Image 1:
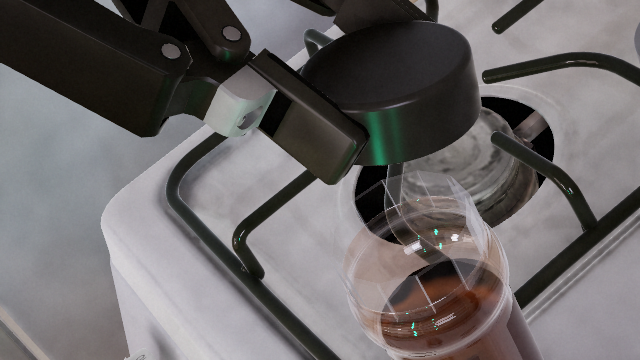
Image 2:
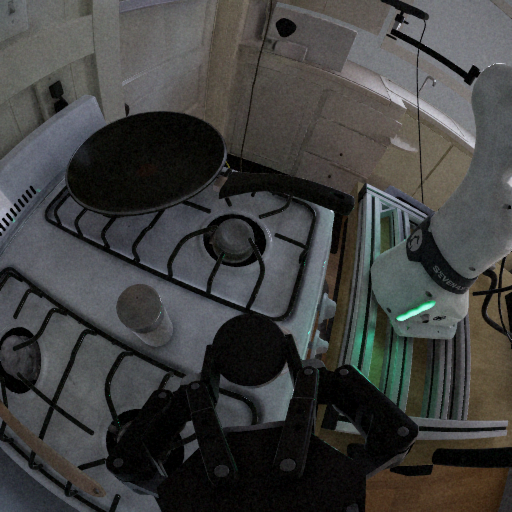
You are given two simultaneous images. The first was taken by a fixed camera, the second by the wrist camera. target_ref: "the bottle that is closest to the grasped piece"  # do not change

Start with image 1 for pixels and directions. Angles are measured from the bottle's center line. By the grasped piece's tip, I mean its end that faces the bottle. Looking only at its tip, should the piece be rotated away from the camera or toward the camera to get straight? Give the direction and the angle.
Away from the camera, 5°

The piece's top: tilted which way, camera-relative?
Away from the camera.

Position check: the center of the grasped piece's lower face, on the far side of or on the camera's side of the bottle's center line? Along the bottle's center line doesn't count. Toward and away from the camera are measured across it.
far side

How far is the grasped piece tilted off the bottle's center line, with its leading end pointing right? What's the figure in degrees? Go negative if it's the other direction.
-12

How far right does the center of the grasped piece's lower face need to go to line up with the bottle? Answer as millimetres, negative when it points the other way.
-13.6

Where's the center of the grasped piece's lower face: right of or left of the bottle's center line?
right
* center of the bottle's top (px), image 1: x=397, y=226
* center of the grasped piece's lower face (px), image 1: x=395, y=117
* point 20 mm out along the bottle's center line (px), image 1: x=371, y=177
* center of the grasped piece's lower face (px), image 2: x=251, y=354
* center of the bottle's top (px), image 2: x=277, y=346
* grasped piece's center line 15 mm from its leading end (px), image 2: x=249, y=349
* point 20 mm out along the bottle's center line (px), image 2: x=284, y=341
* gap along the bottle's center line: 17.9 mm
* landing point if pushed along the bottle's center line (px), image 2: x=247, y=357
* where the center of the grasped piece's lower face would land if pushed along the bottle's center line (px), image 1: x=416, y=160

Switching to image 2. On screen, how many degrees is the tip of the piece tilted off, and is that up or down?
3°, down

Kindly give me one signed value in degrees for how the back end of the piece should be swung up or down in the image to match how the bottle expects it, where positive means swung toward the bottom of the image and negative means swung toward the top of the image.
+3°

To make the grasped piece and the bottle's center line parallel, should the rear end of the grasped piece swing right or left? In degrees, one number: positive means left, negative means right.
-13

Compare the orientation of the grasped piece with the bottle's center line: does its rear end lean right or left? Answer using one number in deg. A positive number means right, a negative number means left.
-13
